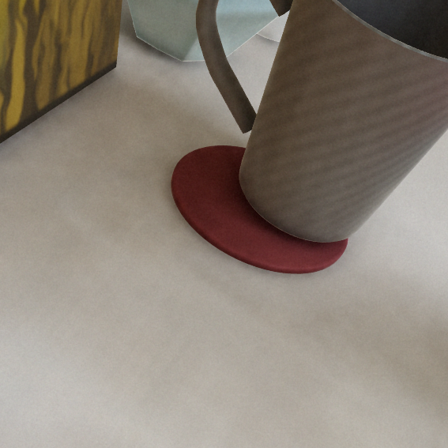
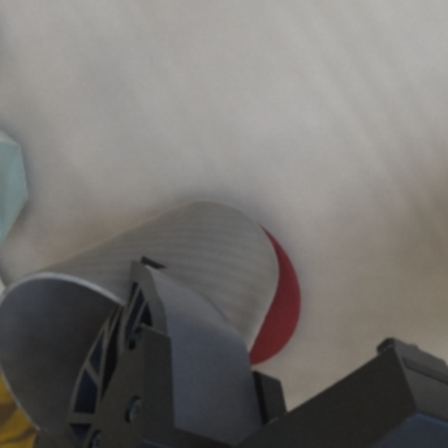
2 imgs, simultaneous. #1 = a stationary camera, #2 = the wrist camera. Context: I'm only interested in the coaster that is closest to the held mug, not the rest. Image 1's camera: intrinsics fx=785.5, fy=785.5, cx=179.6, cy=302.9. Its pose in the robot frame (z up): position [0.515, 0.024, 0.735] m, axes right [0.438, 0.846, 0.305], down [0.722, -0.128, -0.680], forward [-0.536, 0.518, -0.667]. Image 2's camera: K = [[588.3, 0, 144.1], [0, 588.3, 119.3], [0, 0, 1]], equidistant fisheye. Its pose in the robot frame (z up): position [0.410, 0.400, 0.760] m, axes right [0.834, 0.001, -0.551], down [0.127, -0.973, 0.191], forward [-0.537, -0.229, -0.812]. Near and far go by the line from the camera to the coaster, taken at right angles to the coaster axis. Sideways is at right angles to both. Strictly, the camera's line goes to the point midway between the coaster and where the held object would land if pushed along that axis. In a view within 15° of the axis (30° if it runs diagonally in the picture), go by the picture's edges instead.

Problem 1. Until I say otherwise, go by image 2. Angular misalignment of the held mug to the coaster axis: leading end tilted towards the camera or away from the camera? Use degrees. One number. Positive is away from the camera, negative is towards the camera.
0
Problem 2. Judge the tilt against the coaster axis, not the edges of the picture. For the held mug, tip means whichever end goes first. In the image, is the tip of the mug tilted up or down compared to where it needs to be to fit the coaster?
up
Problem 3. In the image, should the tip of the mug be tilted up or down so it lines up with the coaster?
down
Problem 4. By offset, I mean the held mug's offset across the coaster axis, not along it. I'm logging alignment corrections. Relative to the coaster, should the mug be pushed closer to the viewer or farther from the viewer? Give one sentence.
It should be pushed farther from the viewer.
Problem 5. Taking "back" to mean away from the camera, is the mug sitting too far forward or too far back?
too far forward
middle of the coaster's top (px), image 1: [262, 202]
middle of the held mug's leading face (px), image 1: [299, 197]
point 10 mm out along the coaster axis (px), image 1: [270, 185]
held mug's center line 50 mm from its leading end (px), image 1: [346, 112]
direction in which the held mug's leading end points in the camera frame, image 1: [-0.30, 0.64, 0.71]
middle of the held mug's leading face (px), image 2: [215, 261]
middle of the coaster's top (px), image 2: [213, 291]
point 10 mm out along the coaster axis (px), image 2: [203, 300]
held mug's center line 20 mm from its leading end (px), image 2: [197, 280]
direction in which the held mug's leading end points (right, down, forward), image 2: [0.51, -0.23, 0.83]
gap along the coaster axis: 4 mm
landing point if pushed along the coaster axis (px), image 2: [219, 258]
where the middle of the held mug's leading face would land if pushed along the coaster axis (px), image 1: [296, 203]
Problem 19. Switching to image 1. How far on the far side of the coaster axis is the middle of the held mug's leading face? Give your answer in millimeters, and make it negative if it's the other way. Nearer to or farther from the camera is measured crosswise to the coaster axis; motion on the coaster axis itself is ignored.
13
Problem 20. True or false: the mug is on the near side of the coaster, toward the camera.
False
